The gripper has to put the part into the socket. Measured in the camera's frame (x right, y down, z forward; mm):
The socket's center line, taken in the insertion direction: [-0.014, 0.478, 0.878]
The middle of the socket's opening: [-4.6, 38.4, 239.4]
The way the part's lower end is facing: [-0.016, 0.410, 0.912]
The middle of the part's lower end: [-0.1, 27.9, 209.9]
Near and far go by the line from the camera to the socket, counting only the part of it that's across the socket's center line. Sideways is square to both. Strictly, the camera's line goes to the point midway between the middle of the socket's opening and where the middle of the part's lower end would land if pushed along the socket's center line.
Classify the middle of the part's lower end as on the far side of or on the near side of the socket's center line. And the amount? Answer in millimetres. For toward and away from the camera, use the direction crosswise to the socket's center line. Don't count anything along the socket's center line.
Near side, 4.8 mm
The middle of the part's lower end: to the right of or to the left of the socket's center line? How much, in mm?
Right, 4.1 mm
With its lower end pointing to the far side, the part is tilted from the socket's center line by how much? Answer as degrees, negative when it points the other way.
4
